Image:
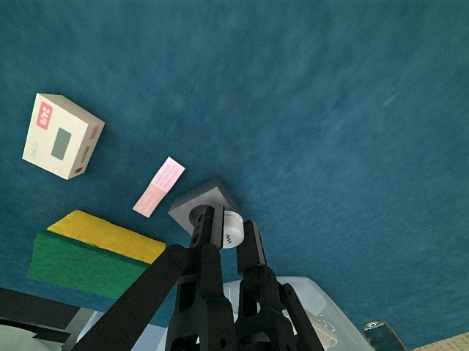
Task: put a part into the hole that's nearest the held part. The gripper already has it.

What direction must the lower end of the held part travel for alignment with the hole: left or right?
Left

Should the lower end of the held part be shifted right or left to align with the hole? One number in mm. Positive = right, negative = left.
-19

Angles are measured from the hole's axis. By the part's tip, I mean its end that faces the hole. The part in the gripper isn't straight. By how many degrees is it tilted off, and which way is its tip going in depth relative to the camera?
9°, tip toward the camera

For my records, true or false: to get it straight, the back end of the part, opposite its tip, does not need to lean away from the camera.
True
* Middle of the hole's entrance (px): (206, 218)
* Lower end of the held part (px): (226, 222)
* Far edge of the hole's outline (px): (205, 230)
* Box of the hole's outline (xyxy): [188, 204, 223, 230]
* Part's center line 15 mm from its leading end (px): (225, 237)
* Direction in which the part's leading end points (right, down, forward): [-0.01, -0.56, 0.83]
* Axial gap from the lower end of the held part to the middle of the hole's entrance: 6 mm
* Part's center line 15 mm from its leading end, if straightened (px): (226, 235)
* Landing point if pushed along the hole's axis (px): (226, 217)
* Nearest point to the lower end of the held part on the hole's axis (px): (205, 222)
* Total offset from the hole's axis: 19 mm
